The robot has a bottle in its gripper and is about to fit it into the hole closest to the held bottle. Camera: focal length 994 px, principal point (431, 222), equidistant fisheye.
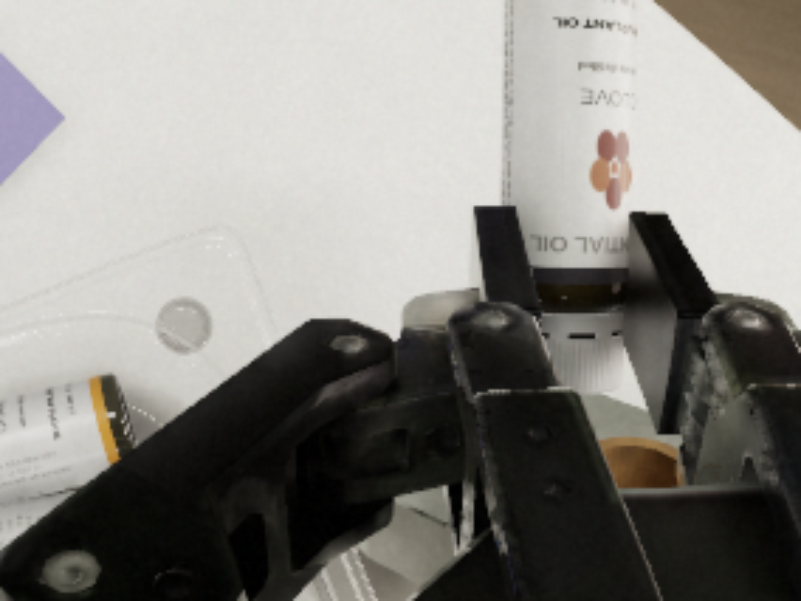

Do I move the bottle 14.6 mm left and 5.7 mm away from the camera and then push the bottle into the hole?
Not yet. That move goes the wrong way. Swing the bottle's tail end 25° towards the camera, pivoting on its leading end. Move the bottle 14.6 mm right and 5.7 mm away from the camera. Then push it straight in.
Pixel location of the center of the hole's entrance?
(632, 484)
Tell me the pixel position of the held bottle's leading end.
(562, 385)
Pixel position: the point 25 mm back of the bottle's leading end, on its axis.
(566, 245)
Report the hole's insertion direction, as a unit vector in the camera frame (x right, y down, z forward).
[0.03, 0.89, 0.45]
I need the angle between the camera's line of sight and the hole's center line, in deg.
49
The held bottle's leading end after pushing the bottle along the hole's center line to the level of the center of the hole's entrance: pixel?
(556, 498)
